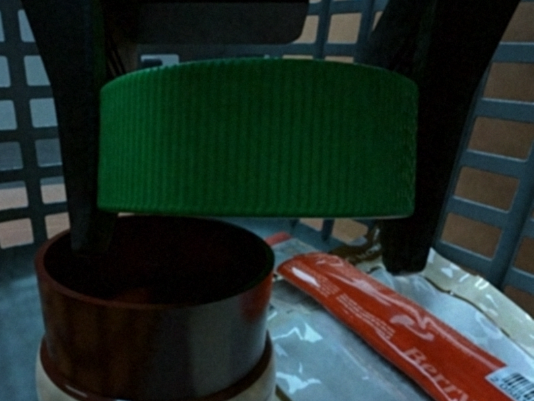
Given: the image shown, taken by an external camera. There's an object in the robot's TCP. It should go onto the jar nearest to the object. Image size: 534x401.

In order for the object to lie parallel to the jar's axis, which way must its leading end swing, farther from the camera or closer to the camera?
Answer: farther

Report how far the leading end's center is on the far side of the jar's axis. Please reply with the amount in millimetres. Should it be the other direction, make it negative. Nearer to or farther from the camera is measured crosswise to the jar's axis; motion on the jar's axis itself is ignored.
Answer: -6

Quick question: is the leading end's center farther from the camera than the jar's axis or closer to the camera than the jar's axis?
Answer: closer

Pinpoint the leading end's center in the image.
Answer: (249, 211)

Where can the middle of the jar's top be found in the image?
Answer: (156, 249)

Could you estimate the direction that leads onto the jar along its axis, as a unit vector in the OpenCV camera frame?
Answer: [-0.01, 0.91, 0.41]

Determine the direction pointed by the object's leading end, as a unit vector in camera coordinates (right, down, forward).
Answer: [-0.01, 0.99, 0.13]

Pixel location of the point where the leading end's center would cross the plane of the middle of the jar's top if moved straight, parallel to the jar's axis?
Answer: (245, 260)

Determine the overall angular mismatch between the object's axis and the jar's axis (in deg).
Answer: 17
